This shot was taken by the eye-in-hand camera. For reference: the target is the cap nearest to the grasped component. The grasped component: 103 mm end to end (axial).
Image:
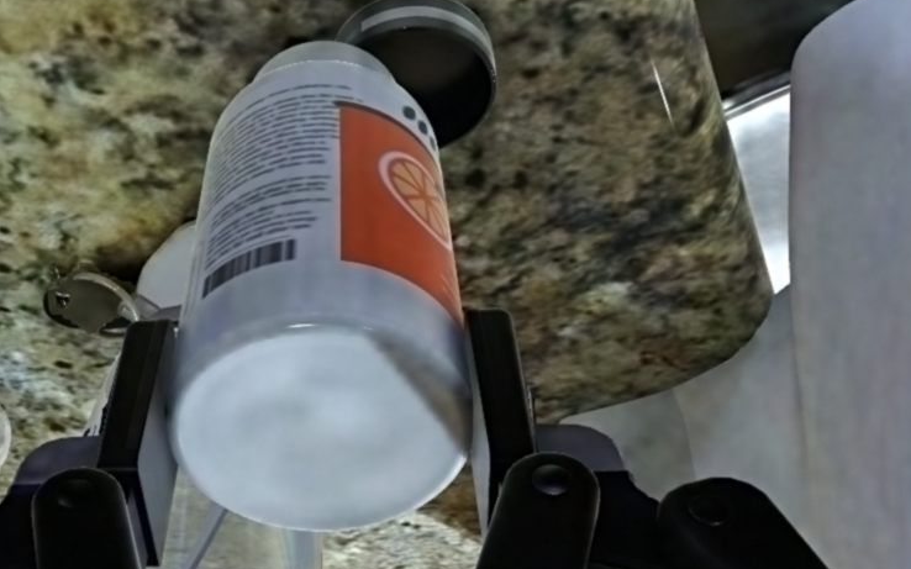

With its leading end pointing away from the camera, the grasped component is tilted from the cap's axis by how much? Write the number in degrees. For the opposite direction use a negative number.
12
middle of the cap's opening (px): x=412, y=94
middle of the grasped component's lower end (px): x=323, y=112
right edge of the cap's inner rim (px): x=491, y=92
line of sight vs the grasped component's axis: 30°
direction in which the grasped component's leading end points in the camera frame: [0.03, -0.63, 0.78]
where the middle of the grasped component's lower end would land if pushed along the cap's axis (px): x=324, y=93
